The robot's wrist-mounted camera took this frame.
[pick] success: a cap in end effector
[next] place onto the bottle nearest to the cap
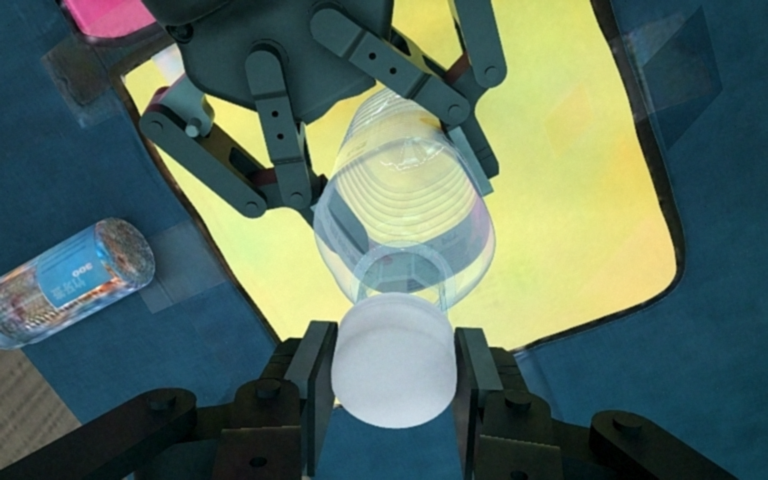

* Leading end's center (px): [395, 341]
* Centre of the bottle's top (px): [402, 315]
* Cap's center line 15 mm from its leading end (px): [393, 378]
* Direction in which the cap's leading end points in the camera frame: [0.05, -0.47, 0.88]
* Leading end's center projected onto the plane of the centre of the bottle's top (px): [396, 327]
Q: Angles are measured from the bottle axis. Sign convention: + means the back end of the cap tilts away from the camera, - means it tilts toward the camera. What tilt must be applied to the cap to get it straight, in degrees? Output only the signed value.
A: -4.7
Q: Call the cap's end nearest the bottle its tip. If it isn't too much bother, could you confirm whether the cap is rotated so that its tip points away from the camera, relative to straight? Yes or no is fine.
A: No
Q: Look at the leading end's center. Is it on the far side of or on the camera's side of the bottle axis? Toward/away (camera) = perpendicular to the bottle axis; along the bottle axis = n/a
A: Far side
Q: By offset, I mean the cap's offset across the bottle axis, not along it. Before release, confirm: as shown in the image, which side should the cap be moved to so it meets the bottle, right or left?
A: Right
